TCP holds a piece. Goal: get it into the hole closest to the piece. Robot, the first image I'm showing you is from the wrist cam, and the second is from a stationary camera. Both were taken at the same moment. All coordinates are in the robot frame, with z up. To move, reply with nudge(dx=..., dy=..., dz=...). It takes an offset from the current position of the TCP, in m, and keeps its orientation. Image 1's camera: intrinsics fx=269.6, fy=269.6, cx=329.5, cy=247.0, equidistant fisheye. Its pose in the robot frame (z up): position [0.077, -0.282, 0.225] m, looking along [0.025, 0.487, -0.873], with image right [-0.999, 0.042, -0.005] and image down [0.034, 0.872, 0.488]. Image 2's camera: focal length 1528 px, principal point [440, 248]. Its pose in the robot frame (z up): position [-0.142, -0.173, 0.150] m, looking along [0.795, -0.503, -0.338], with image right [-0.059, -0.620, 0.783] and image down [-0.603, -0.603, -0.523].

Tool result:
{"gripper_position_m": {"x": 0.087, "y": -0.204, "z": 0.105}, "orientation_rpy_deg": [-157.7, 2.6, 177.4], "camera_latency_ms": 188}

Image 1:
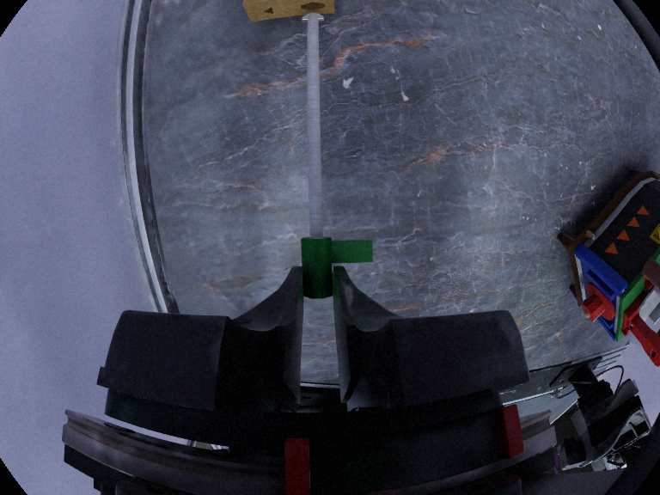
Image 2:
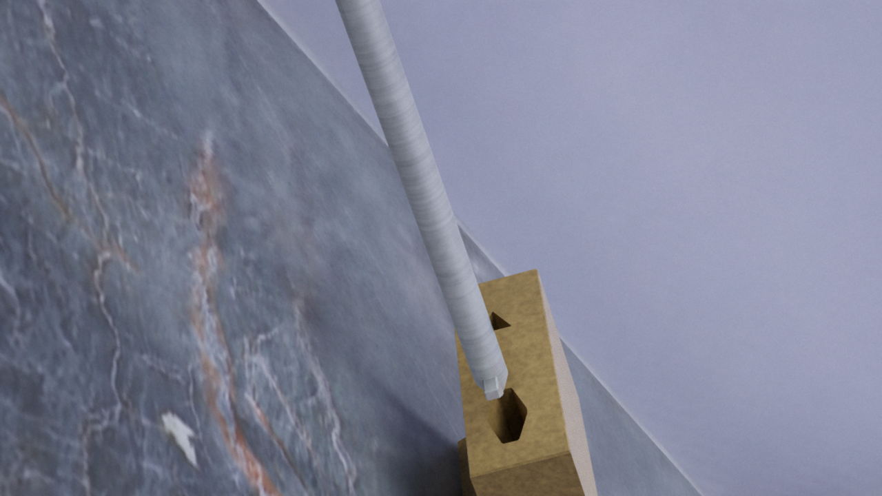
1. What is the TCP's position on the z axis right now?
0.105
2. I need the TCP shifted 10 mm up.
nudge(dx=0.000, dy=0.000, dz=0.010)
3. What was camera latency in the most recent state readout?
188 ms
